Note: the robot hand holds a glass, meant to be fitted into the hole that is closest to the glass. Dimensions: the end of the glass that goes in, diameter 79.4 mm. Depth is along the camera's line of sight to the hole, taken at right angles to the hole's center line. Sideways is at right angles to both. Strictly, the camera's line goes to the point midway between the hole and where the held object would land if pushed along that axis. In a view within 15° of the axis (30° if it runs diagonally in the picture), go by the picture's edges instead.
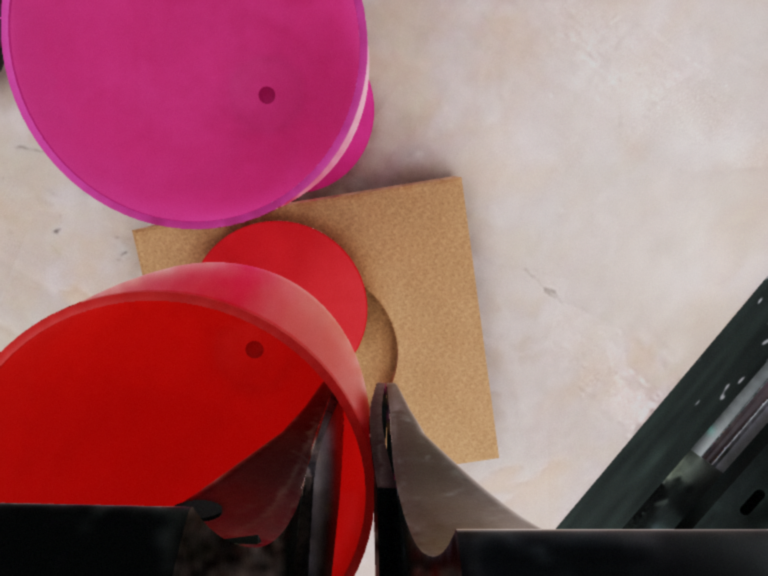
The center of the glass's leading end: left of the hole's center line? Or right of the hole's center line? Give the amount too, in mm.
left, 22 mm

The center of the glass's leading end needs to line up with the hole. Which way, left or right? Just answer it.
right

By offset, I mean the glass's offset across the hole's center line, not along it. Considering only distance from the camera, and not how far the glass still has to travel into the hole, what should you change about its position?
Move it farther from the camera

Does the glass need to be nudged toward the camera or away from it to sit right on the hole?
Away from it

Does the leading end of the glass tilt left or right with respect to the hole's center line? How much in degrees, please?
left, 1°
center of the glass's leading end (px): (279,308)
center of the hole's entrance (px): (310,354)
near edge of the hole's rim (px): (351,278)
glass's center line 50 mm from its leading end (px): (260,338)
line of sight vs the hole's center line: 18°
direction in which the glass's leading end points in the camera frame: [-0.02, -0.19, 0.98]
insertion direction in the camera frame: [0.00, -0.19, 0.98]
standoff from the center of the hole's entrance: 5 mm
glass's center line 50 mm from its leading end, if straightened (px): (257,338)
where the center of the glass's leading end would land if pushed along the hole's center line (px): (281,306)
